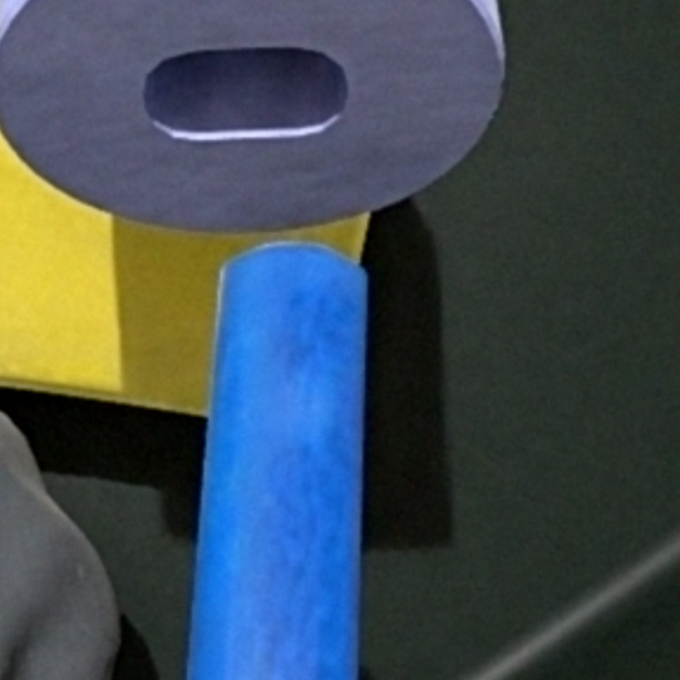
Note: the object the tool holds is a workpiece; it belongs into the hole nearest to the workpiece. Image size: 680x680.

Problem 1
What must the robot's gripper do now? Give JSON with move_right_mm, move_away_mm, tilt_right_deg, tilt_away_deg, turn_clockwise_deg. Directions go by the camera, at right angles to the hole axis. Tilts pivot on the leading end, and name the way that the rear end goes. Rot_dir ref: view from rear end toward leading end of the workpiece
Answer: {"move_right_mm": -2.8, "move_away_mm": -0.5, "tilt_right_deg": 4, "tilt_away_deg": -4, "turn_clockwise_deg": 0}
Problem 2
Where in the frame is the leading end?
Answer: (294, 256)
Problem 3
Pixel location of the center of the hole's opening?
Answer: (245, 94)
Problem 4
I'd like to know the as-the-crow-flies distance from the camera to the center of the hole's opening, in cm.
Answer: 10.1 cm
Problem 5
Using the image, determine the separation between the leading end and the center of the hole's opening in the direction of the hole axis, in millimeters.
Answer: 13.8 mm
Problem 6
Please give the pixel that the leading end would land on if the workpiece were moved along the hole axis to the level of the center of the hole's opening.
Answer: (287, 97)
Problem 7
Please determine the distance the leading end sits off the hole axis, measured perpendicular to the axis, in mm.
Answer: 2.8 mm
